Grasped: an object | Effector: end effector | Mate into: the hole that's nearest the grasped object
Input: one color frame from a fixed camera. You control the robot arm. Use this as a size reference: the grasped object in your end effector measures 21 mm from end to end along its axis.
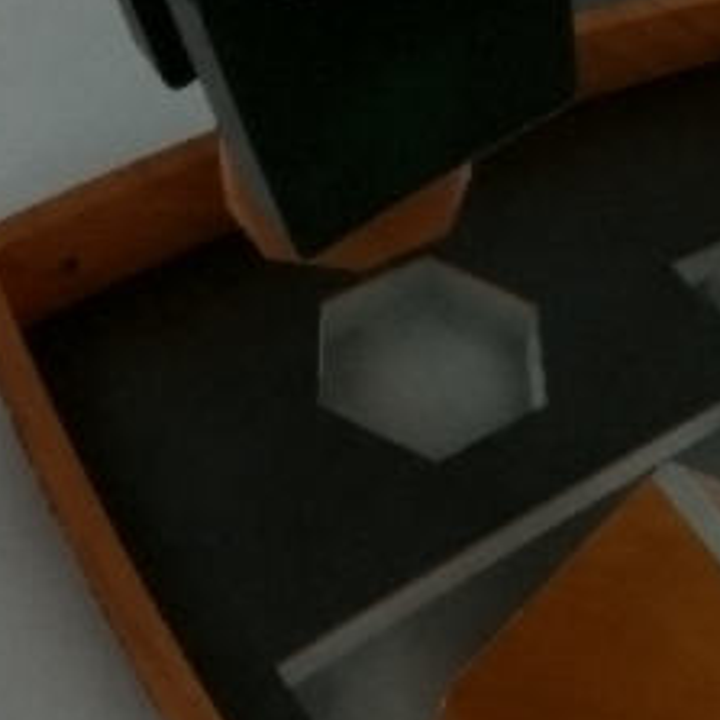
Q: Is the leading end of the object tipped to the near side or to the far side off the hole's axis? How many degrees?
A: Near side, 7 deg
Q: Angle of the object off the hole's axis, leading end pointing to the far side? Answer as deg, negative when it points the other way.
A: -7
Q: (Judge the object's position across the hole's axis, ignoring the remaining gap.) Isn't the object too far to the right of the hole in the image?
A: No
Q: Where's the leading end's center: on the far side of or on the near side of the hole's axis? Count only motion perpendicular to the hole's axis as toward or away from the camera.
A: Near side
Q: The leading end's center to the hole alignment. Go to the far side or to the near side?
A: Far side
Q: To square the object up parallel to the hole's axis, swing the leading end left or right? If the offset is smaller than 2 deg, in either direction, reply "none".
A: Left
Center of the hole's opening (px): [431, 349]
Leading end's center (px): [349, 195]
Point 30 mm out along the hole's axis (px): [477, 46]
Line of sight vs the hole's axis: 37 deg
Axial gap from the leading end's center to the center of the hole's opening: 18 mm
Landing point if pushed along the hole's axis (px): [344, 357]
